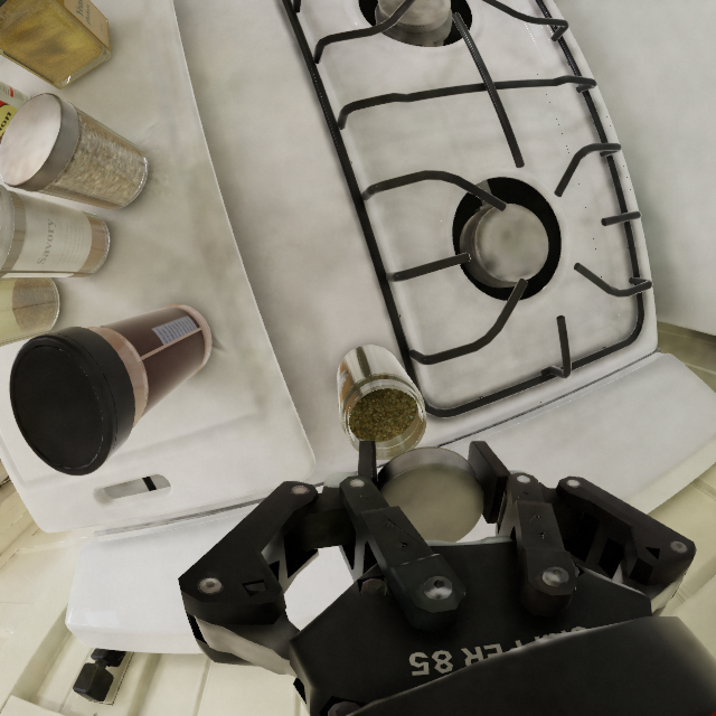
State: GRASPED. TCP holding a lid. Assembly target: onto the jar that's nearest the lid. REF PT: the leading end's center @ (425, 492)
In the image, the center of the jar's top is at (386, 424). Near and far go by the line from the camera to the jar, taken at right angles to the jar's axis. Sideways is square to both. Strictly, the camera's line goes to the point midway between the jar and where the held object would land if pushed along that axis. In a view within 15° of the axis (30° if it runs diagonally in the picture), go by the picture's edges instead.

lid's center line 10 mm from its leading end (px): (428, 506)
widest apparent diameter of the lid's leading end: 107 px
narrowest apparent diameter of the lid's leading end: 85 px
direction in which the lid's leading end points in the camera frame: [0.03, -0.24, 0.97]
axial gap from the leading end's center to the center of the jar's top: 0.0343 m
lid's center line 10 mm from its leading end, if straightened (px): (430, 506)
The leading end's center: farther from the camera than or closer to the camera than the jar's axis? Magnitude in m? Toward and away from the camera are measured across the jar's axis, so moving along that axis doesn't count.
farther, 0.0210 m
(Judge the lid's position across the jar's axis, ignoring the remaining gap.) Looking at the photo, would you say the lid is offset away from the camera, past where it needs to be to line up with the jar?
Yes
